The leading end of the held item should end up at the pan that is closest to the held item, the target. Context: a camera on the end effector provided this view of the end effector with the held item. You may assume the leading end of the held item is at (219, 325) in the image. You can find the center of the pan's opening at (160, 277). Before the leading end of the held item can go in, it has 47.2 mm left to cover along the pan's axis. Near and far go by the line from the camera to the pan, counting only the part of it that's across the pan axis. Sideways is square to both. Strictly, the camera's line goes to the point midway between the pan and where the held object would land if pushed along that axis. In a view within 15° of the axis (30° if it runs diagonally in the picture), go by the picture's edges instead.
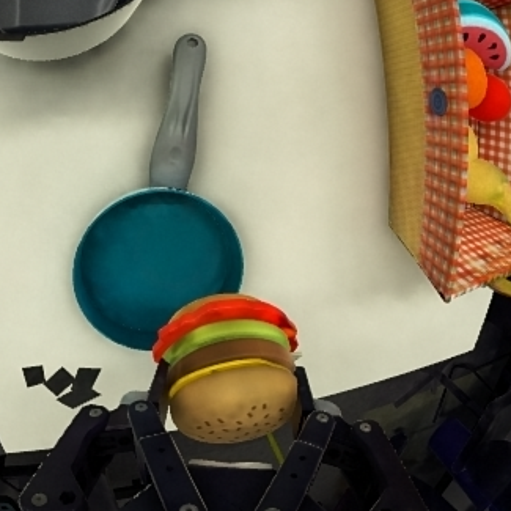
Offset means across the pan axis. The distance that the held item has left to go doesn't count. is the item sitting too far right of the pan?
yes
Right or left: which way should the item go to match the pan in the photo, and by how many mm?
Left, 19 mm
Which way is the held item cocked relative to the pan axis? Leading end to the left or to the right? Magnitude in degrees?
Right, 14 degrees
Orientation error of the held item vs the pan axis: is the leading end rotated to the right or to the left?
Right
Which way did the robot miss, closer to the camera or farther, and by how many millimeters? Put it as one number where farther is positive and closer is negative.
+21 mm
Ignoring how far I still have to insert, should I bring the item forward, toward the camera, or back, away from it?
I should bring it forward.
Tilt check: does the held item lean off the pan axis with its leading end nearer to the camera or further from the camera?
Nearer
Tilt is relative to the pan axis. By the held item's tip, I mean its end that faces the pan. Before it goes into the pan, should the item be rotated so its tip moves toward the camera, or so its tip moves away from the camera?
It should be rotated so its tip moves away from the camera.
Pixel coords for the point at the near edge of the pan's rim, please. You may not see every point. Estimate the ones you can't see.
(122, 201)
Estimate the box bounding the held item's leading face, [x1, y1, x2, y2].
[167, 291, 269, 351]
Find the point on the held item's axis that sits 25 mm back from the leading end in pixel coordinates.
(226, 363)
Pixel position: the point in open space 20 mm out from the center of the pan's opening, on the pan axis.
(165, 289)
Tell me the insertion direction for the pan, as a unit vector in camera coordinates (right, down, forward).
[-0.25, -0.47, 0.84]
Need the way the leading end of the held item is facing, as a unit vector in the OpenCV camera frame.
[-0.14, -0.80, 0.59]
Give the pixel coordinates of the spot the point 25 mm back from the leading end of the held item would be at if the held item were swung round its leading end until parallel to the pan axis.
(233, 349)
